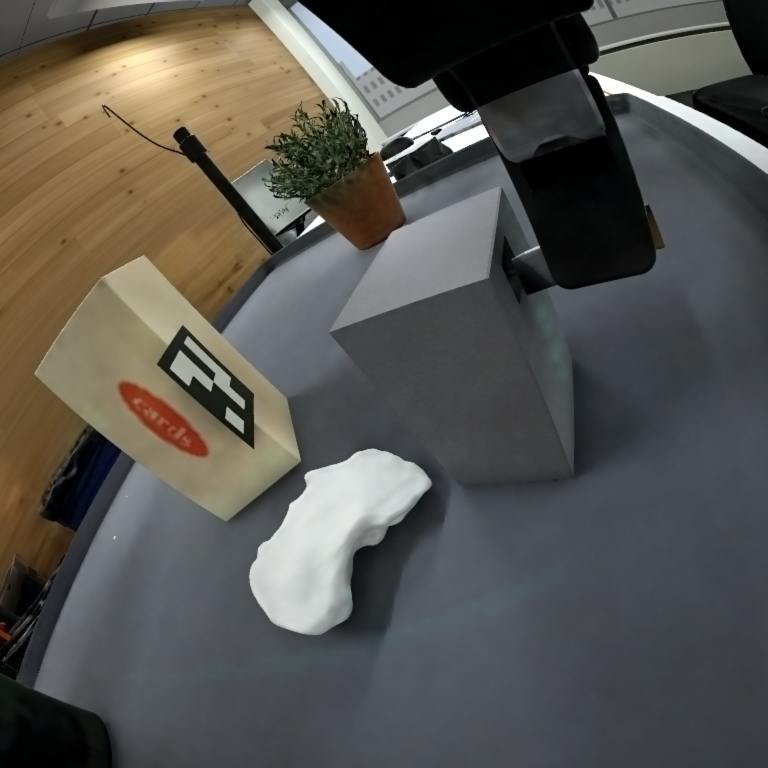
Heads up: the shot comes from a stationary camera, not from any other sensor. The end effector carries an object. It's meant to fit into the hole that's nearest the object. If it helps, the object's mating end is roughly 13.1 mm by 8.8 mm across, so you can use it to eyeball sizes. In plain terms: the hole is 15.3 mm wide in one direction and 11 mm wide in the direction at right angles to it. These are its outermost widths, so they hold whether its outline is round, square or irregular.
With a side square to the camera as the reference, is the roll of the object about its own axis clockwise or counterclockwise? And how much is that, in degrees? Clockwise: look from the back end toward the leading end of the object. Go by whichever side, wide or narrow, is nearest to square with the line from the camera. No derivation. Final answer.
counterclockwise, 5 deg
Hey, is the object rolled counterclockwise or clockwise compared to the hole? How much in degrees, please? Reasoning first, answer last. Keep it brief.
Across its leading end, its midline runs from (517, 255) to (533, 289)
Matched to the hole, that would run from (516, 257) to (534, 286)
So it's rolled about 23° clockwise
Answer: clockwise, 23 deg
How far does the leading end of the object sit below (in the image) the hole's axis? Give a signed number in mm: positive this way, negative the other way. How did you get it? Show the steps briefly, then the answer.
Leading end at (525, 272), hole at (512, 268)
Gap along the axis ≈ 2.7 mm
Pushed straight in, it lands at (515, 275)
Its miss has a component of 7.6 px down in the image
Scale that way ≈ 4.33 px/mm
Offset = 7.6 / 4.33 = 1.8 mm
Answer: +1.8
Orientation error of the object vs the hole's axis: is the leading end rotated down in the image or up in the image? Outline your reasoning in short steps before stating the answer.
Leading end at (525, 272)
30 mm back along its center line: (646, 227)
If it were straight, that would be at (649, 239)
The difference has a component of 12.3 px up in the image
At about 4.8 px/mm, that's 12.3 / 4.8 = 2.6 mm
Its back end leans asin(2.6 / 30) = 5° that way, so its leading end points down in the image
Answer: down
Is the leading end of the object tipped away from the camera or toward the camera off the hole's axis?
away
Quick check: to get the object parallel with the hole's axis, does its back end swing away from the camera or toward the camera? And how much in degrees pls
away, 5 deg
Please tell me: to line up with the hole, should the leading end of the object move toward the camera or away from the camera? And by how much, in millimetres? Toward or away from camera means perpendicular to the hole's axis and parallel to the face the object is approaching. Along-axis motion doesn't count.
toward, 0.6 mm
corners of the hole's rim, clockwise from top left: (504, 234), (521, 270), (520, 306), (501, 265)
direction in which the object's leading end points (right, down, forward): [-0.70, 0.22, 0.68]
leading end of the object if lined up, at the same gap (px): (522, 265)
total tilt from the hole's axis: 7 deg
